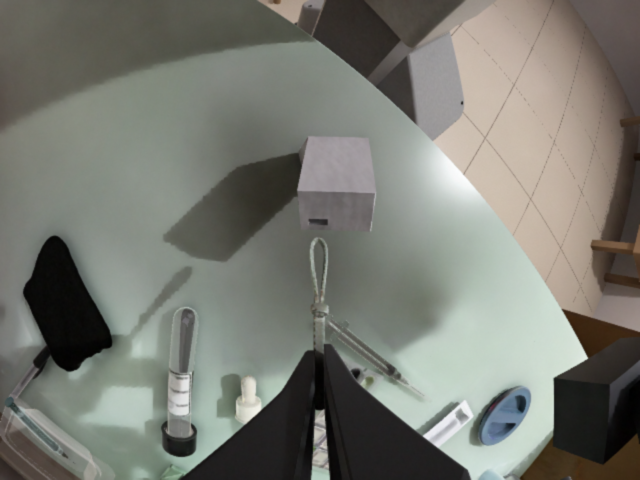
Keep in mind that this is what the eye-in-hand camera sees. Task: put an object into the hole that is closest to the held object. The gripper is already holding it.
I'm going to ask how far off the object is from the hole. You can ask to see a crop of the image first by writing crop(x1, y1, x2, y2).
crop(260, 180, 370, 290)
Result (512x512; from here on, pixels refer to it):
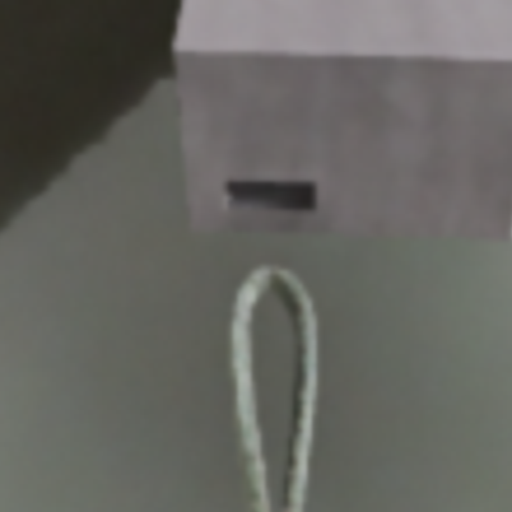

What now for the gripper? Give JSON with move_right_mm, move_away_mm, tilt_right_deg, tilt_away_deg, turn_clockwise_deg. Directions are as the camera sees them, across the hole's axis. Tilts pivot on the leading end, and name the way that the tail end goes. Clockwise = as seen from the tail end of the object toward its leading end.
{"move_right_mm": -0.9, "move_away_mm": -5.1, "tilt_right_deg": -4, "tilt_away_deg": 0, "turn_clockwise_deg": -12}

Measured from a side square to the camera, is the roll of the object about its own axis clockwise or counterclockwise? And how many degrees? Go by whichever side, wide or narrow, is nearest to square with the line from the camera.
11° clockwise
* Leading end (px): (272, 278)
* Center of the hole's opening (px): (271, 195)
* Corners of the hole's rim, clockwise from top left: (225, 180), (315, 183), (315, 210), (227, 208)
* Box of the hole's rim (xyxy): [225, 180, 315, 210]
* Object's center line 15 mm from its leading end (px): (272, 385)
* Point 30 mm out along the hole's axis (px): (249, 412)
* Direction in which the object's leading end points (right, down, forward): [-0.01, -0.72, 0.69]
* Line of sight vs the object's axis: 46°
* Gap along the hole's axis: 7.4 mm
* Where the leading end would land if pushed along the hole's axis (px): (276, 230)
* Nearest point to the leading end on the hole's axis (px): (266, 243)
